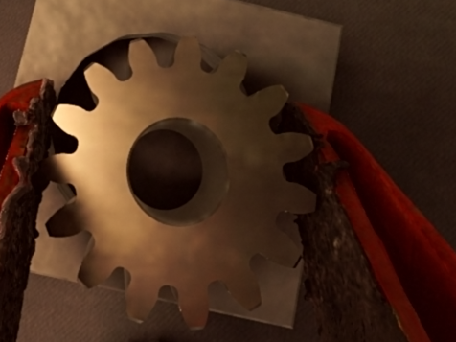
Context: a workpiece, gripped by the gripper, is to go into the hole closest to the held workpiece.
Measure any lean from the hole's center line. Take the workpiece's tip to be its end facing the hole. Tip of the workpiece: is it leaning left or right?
Right.

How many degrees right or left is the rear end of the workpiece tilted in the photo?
4° left.

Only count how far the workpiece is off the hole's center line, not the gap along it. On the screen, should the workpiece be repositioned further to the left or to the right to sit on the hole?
It should be repositioned further to the left.

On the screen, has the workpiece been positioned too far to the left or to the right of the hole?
It has been positioned too far to the right.

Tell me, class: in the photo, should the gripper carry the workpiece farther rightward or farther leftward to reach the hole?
It should carry it farther leftward.

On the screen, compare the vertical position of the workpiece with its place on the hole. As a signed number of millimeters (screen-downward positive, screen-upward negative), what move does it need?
-5 mm

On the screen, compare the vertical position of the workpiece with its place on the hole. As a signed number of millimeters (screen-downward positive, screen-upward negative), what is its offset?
+5 mm

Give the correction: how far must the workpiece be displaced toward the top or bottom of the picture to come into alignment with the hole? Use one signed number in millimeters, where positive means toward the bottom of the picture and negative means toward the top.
-5 mm

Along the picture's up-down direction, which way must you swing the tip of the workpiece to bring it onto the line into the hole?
Upward
